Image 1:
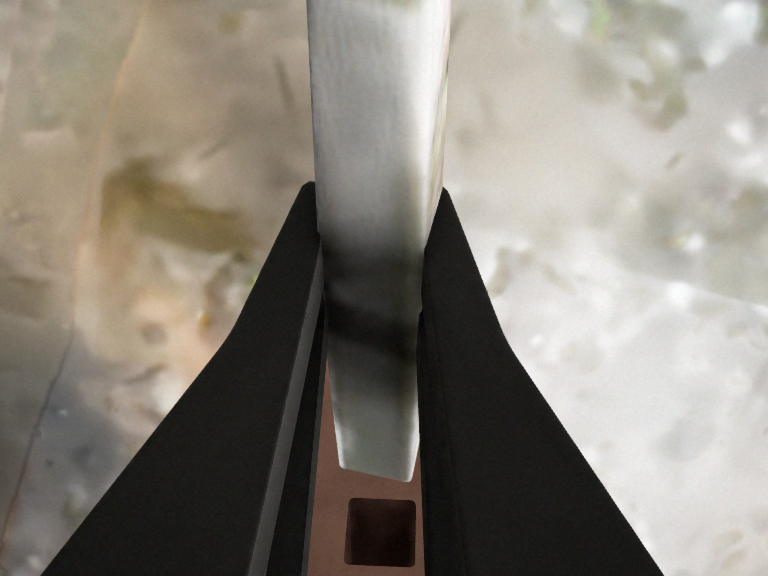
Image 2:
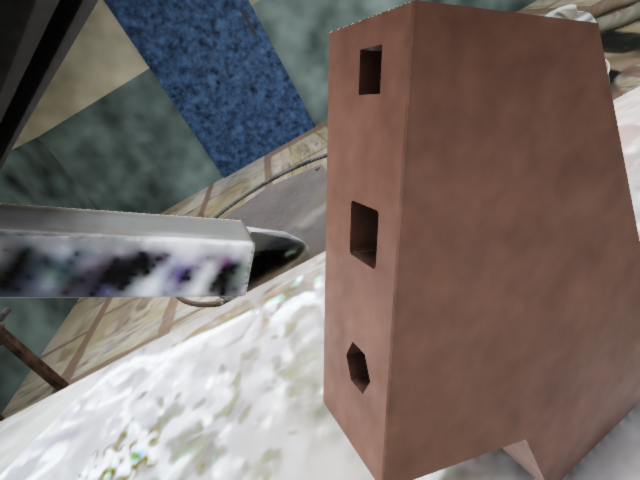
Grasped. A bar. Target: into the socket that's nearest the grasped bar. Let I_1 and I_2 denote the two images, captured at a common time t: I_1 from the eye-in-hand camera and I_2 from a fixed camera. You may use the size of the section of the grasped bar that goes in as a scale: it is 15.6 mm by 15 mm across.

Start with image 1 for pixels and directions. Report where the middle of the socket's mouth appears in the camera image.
[380, 531]
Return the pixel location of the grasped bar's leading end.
[382, 442]
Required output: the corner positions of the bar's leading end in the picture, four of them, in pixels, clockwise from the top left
[356, 401], [425, 416], [410, 485], [338, 469]
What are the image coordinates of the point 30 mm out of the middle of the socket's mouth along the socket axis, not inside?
[382, 465]
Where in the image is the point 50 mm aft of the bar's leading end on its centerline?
[382, 319]
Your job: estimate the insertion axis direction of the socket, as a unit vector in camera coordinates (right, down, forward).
[-0.01, 0.65, 0.76]
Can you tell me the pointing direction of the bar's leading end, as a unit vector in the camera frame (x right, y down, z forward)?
[0.00, 0.53, 0.85]
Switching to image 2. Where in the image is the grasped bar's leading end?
[245, 257]
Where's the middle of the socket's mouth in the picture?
[363, 233]
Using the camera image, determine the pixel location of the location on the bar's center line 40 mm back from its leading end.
[66, 252]
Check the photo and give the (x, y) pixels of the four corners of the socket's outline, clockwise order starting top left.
[351, 200], [378, 211], [375, 270], [349, 253]
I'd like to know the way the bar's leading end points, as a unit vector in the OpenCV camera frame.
[0.91, 0.04, 0.42]
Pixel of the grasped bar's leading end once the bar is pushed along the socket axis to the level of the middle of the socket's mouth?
[362, 244]
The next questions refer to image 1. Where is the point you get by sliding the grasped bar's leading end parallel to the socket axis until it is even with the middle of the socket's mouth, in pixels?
[381, 519]
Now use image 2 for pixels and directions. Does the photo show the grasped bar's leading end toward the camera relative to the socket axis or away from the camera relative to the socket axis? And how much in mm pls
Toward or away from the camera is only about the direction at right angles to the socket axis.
away, 0.9 mm
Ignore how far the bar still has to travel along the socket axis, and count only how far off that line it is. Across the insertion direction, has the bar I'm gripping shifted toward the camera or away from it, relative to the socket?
It has shifted away from the camera.
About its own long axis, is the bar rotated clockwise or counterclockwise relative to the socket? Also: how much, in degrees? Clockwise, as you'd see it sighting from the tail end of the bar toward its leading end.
clockwise, 10°
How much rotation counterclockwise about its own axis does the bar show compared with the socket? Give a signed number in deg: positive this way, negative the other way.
-10
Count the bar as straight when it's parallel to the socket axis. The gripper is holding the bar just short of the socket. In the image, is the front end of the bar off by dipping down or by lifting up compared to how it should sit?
down
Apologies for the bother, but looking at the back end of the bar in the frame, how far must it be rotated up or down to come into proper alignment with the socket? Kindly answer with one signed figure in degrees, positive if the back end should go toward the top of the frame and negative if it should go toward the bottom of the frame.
-8°
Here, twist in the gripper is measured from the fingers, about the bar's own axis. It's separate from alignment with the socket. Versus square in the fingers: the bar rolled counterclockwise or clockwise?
clockwise
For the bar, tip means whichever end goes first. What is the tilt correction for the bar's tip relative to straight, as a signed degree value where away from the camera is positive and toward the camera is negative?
-3°
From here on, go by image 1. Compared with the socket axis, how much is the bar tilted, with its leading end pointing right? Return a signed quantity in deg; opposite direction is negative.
1
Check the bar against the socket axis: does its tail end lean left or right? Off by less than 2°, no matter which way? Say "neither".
neither
